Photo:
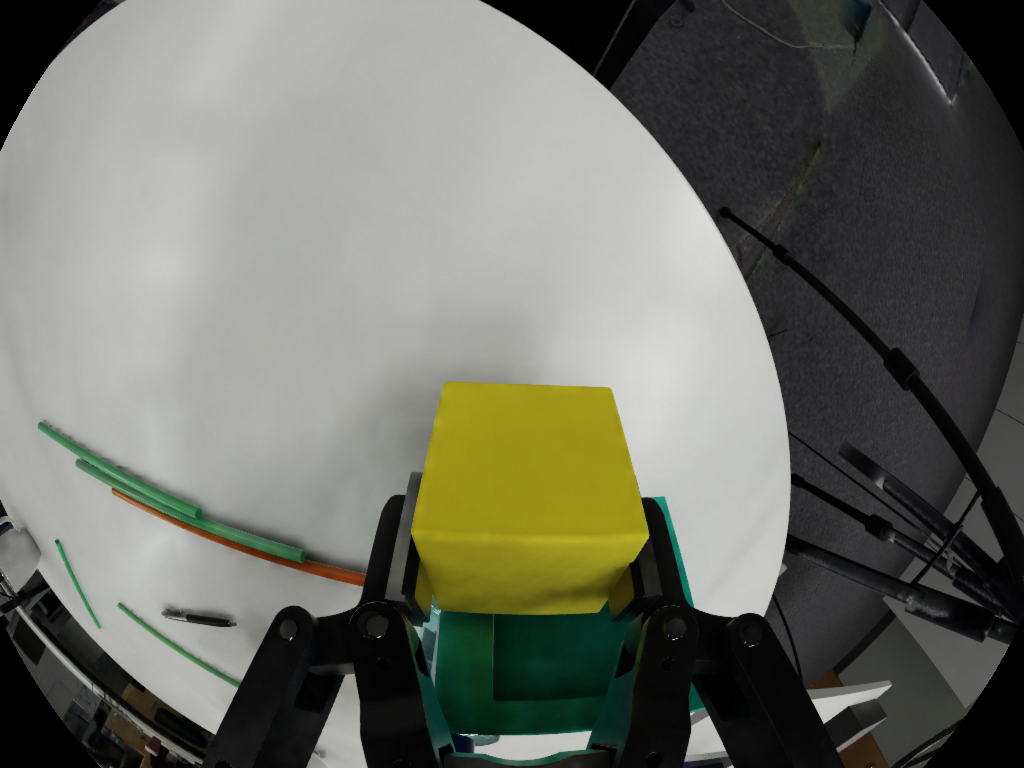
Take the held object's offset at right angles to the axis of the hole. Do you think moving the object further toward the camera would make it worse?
No
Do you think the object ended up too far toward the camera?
No
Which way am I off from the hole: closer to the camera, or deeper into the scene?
Deeper into the scene.
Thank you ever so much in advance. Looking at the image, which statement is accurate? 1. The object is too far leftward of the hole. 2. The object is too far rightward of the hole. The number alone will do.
1
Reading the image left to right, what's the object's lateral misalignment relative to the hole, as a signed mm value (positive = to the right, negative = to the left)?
-24.1 mm
